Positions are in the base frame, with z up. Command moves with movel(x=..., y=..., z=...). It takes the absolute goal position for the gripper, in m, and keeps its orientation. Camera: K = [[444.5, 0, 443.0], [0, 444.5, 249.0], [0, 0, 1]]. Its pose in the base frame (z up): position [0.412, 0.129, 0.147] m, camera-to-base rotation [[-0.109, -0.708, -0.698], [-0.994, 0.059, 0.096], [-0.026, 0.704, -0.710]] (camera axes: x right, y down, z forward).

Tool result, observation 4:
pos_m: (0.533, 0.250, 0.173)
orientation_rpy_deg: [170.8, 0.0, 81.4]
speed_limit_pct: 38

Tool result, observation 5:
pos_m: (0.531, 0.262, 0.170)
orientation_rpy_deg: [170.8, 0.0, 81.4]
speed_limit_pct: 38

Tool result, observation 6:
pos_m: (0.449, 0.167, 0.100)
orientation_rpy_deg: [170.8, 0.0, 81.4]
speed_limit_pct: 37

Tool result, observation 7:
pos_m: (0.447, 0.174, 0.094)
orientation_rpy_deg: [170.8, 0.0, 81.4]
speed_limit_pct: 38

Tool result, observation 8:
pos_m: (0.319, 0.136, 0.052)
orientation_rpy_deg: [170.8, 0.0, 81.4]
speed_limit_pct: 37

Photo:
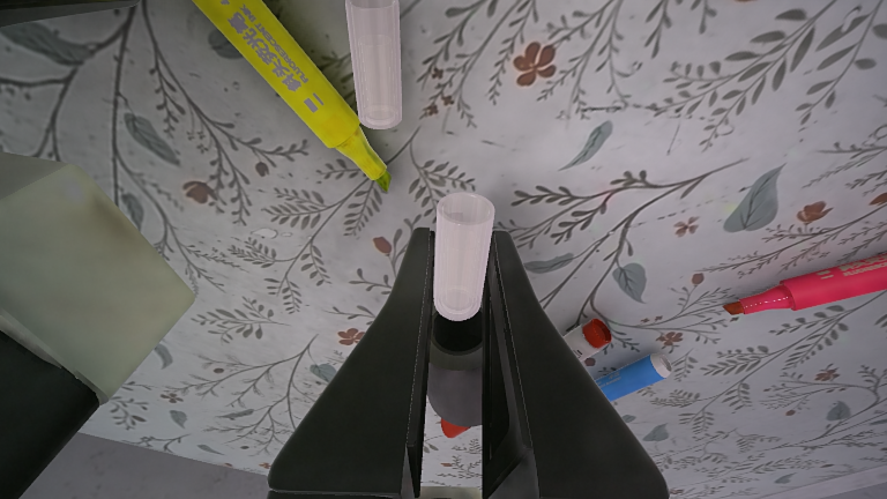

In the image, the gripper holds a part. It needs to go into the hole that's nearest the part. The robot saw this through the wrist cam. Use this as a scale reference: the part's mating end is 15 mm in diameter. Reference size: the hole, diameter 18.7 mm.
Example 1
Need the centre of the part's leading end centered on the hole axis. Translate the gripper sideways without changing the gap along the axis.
movel(x=0.319, y=0.136, z=0.052)
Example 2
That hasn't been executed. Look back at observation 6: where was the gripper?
(0.449, 0.167, 0.100)
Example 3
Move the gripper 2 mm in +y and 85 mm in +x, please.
movel(x=0.404, y=0.138, z=0.052)
